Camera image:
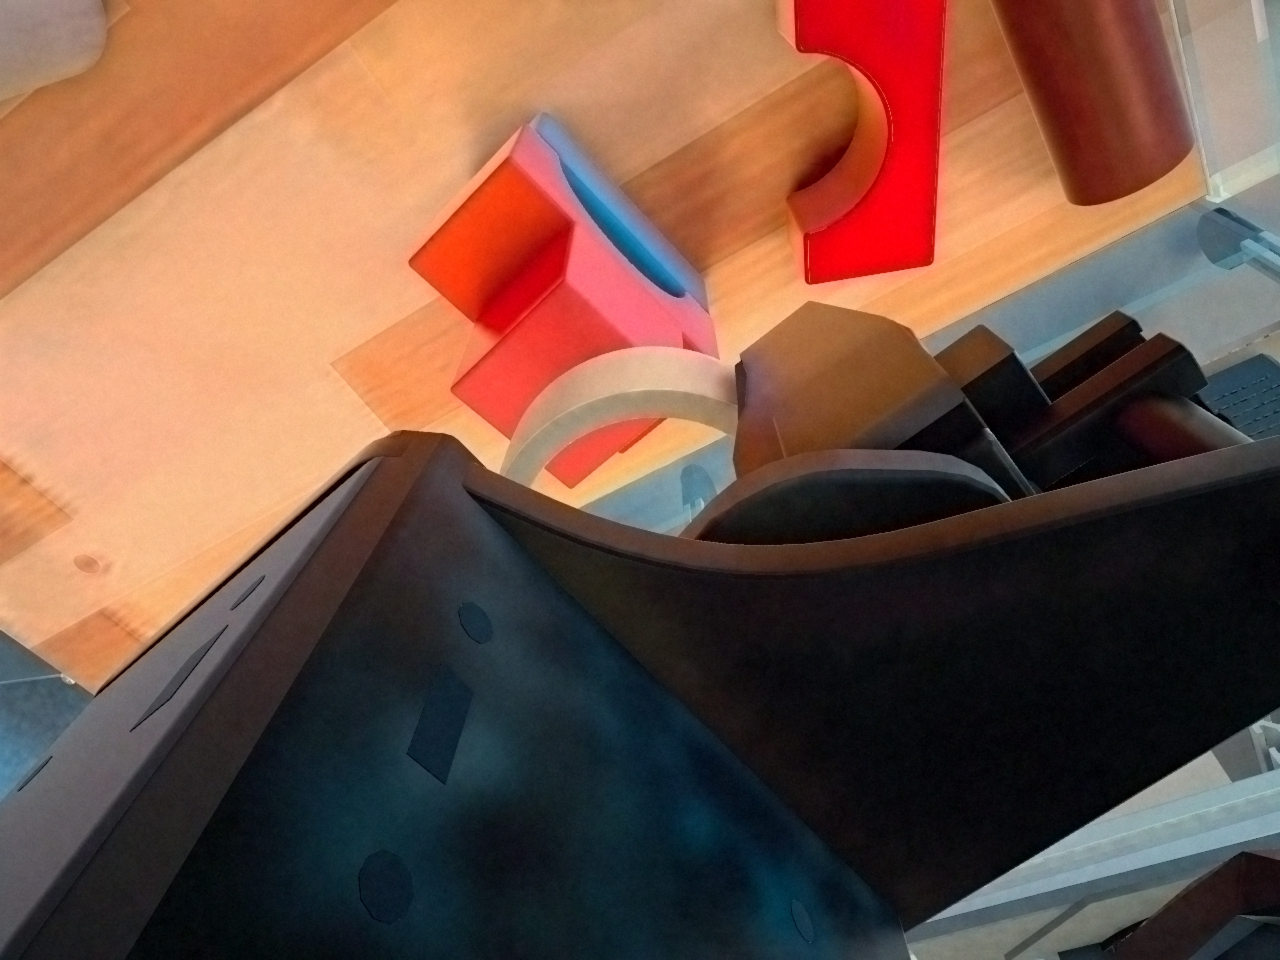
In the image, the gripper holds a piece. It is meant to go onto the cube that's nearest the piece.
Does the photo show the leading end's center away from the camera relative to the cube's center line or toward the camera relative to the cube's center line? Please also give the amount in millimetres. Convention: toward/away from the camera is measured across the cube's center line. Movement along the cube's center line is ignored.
Toward, 4.3 mm

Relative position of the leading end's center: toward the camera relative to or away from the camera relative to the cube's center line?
Toward

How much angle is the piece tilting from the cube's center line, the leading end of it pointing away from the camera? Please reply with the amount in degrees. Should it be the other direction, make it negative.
8

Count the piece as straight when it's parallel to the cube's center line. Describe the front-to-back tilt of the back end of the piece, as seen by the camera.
Leaning toward the camera

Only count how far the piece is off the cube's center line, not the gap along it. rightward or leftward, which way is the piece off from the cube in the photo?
rightward

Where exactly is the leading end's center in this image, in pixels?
[652, 487]

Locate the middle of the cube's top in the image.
[567, 394]

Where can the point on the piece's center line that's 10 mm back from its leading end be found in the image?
[654, 524]

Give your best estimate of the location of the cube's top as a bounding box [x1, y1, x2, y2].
[445, 278, 689, 493]

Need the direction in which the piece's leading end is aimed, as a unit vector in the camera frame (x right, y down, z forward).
[0.00, -0.46, 0.89]

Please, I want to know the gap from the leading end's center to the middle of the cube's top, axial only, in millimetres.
32.3 mm

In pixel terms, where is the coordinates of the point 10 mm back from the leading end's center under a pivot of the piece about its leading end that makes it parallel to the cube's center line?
[654, 532]

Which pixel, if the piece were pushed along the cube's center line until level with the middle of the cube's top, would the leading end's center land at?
[649, 376]
